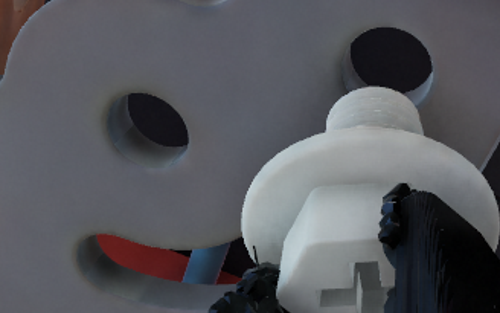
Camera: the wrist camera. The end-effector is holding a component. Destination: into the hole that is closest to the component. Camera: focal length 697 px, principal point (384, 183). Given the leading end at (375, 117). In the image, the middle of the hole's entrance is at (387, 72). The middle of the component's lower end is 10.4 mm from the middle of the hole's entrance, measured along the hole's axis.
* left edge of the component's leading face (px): (333, 107)
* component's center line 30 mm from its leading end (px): (370, 261)
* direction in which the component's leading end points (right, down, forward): [0.01, -0.68, 0.73]
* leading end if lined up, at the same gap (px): (378, 97)
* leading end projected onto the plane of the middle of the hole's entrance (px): (384, 91)
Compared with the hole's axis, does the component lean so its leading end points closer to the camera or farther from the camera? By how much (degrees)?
closer, 10°
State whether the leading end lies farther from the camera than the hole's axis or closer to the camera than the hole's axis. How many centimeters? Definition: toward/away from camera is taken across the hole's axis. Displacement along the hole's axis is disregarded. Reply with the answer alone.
farther, 0.3 cm
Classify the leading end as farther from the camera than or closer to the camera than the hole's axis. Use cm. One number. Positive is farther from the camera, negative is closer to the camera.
+0.3
